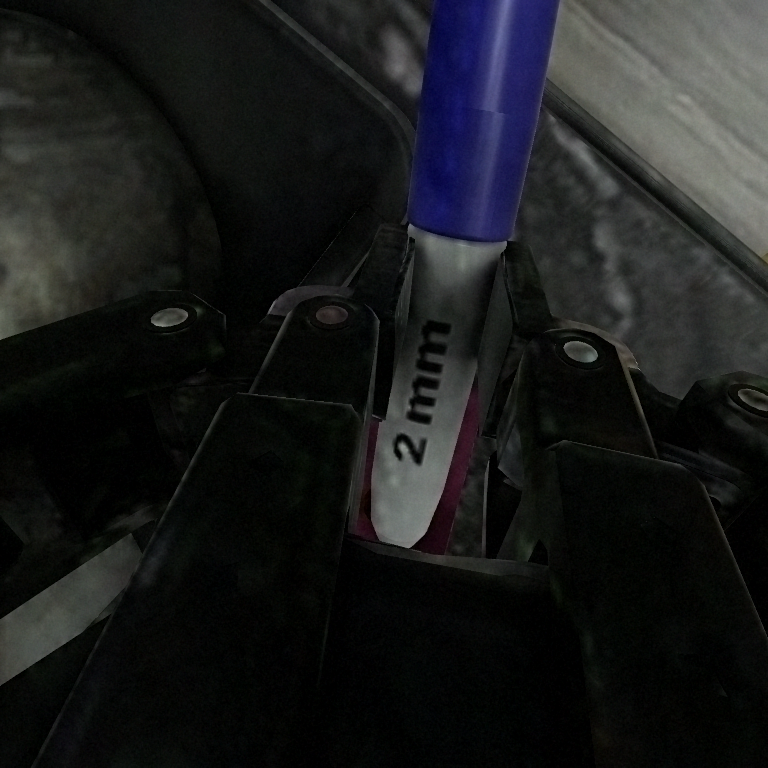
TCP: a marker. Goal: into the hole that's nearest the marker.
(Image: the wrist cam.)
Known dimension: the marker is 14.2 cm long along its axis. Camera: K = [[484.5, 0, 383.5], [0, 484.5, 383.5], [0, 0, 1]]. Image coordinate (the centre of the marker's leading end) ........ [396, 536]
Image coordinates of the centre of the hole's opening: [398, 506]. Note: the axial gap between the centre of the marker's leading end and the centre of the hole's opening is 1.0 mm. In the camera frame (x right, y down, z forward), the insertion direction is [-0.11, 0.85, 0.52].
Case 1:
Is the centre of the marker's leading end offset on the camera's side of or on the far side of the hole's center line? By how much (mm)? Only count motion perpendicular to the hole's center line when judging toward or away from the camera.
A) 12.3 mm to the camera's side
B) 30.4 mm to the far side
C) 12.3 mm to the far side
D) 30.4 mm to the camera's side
A

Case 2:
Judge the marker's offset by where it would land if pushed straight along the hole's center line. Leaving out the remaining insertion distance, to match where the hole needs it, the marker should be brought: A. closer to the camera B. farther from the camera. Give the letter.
B

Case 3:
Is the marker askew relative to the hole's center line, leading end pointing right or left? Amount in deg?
0 degrees

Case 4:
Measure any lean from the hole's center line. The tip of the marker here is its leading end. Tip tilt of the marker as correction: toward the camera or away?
As correction, the tip should be tilted 3° away from the camera.

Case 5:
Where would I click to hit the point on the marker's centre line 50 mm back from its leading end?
[426, 377]

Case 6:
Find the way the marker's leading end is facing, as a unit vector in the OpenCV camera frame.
[-0.12, 0.87, 0.48]

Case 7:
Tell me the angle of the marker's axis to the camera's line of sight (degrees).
44 degrees

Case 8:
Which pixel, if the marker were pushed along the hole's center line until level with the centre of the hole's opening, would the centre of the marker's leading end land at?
[395, 539]

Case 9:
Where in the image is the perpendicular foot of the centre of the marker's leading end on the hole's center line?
[399, 504]

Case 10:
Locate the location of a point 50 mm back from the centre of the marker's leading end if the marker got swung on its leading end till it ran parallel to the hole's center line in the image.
[423, 382]
